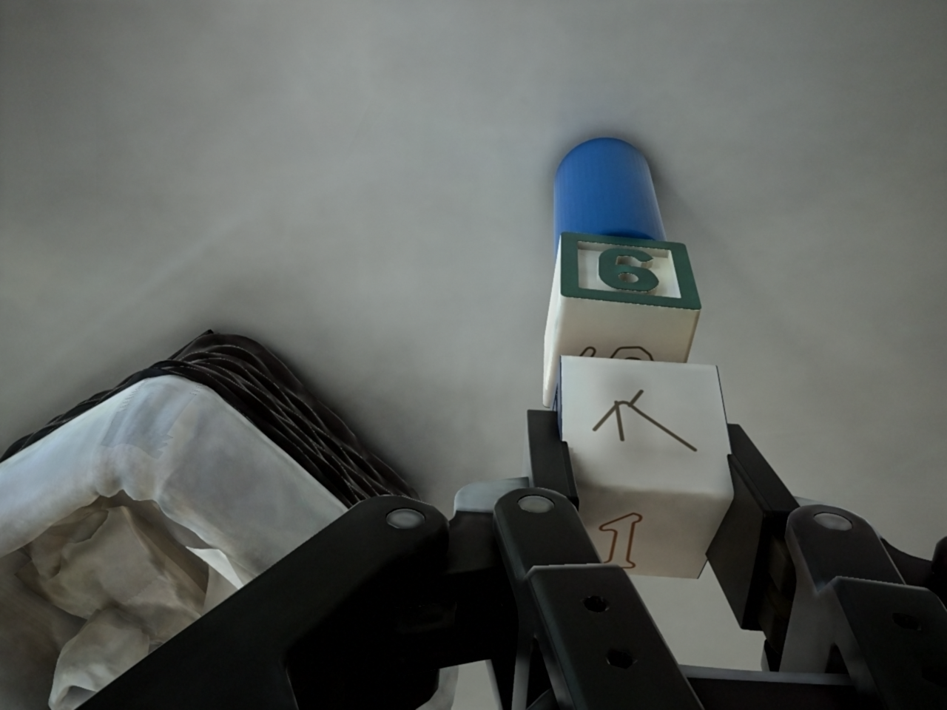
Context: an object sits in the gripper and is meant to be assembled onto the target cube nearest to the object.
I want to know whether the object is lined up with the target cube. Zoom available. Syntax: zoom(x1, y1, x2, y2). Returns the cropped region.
zoom(480, 200, 830, 550)
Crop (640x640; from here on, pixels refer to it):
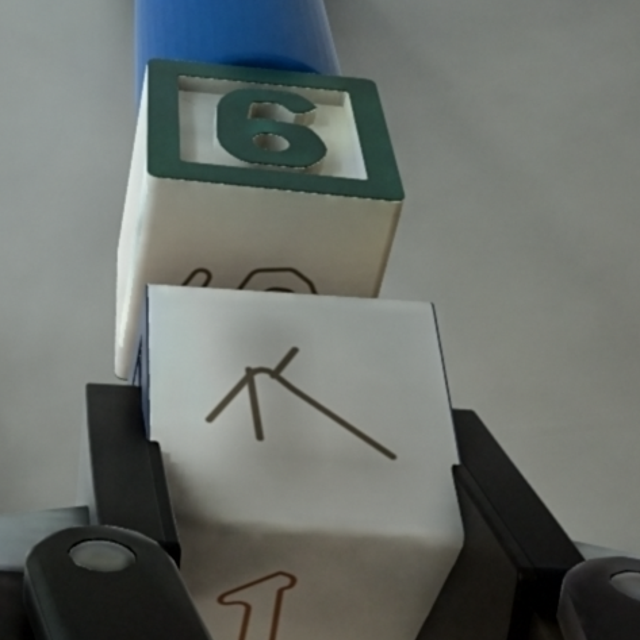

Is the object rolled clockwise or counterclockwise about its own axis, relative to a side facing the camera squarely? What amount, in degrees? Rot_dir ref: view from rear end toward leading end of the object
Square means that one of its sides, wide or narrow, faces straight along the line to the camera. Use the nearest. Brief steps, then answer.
Across its leading end, its midline runs from [129, 369] to [398, 386]
Square to the camera, that would run from [129, 389] to [402, 365]
So it's rolled about 14° clockwise
=> clockwise, 14°

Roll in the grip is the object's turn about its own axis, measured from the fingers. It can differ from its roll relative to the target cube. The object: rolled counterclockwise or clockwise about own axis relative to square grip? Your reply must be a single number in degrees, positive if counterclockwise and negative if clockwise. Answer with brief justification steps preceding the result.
Across its leading end, its midline runs from [129, 369] to [398, 386]
Square in the fingers, that would run from [129, 369] to [399, 386]
So it's rolled about 0°
=> 0

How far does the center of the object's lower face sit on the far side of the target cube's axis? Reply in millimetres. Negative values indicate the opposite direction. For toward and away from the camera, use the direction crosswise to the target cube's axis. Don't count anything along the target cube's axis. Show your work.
Leading end at [264, 377], target cube at [253, 295]
Gap along the axis ≈ 13.6 mm
Pushed straight on, it lands at [256, 306]
Its miss has a component of 11.1 px farther from the camera
Scale that way ≈ 6.75 px/mm
Offset = 11.1 / 6.75 = 1.6 mm
=> 1.6

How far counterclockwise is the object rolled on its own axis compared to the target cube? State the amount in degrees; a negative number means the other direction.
1

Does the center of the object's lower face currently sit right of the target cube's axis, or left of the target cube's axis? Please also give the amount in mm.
right, 0.2 mm

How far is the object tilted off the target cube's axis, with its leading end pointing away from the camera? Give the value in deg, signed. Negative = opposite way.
-12

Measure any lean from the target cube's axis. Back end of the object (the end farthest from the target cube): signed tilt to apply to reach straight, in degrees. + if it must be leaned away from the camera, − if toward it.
-12°
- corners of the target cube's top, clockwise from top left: [146, 174], [408, 201], [352, 405], [114, 380]
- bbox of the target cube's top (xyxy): [114, 174, 408, 405]
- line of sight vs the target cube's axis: 36°
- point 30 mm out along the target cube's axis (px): [271, 465]
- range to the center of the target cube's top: 18.7 cm
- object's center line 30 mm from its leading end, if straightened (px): [284, 573]
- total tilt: 12°
